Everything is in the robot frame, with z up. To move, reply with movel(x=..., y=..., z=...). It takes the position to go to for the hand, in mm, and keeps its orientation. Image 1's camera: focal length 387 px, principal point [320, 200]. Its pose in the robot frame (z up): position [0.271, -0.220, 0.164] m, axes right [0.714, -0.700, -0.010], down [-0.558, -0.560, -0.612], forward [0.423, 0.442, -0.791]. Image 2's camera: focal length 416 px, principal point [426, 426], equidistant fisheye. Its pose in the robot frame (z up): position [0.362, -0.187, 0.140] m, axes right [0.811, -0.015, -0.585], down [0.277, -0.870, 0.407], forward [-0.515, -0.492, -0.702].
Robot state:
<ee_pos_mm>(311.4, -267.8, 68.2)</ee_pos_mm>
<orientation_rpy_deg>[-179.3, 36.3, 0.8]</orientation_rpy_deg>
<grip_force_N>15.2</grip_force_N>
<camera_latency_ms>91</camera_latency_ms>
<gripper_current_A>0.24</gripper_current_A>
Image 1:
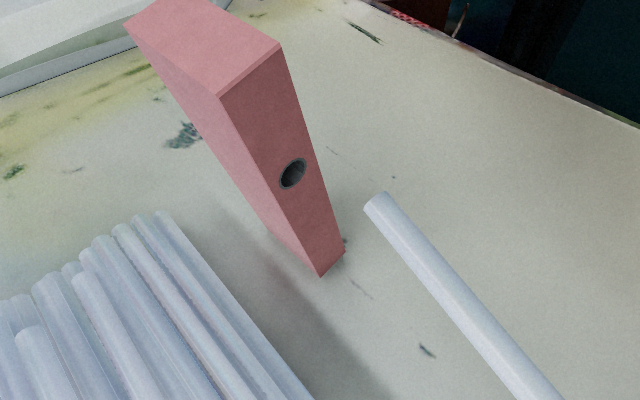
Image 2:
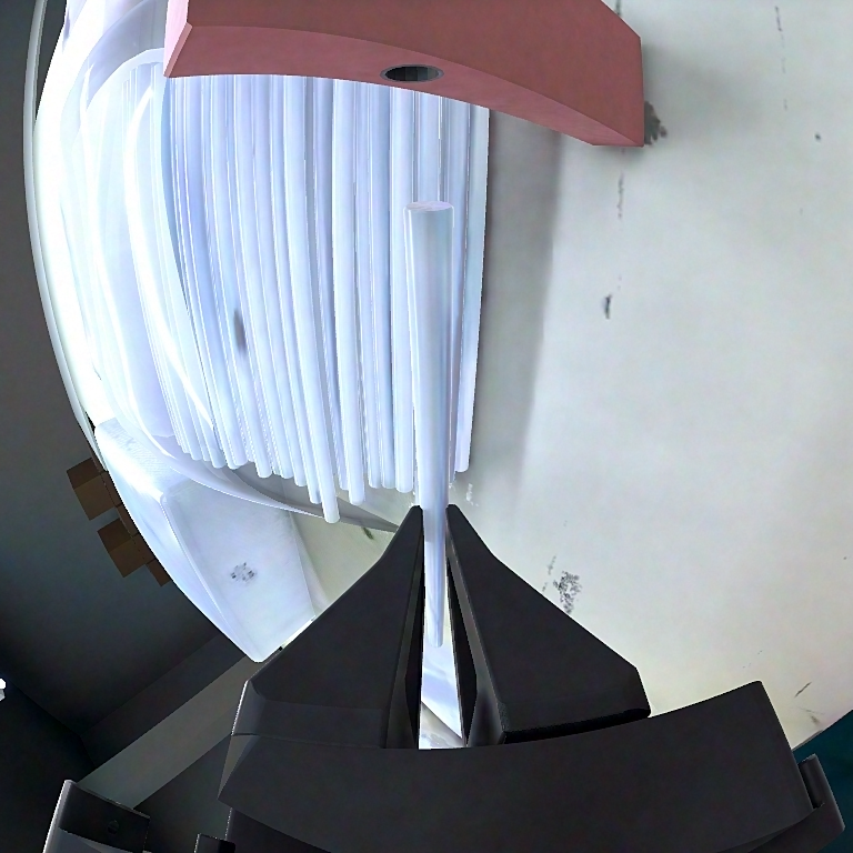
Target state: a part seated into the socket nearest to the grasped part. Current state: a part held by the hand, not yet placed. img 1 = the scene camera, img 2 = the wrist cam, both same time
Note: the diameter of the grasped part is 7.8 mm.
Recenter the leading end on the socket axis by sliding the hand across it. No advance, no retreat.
movel(x=305.1, y=-267.8, z=63.6)
